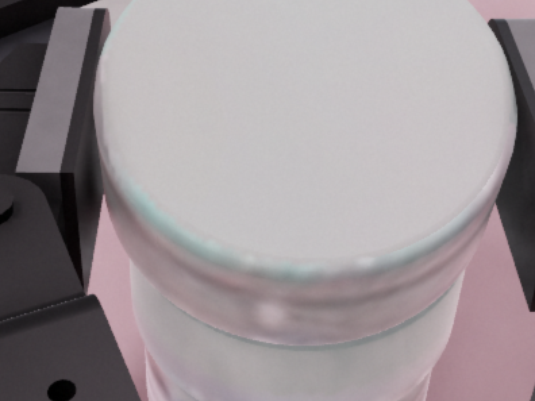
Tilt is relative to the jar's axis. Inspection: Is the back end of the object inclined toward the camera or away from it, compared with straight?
The back end is inclined 12° toward the camera.
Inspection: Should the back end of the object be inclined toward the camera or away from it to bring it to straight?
The back end should be inclined 12° away from the camera.
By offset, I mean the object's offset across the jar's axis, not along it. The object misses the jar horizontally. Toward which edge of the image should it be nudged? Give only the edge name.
right
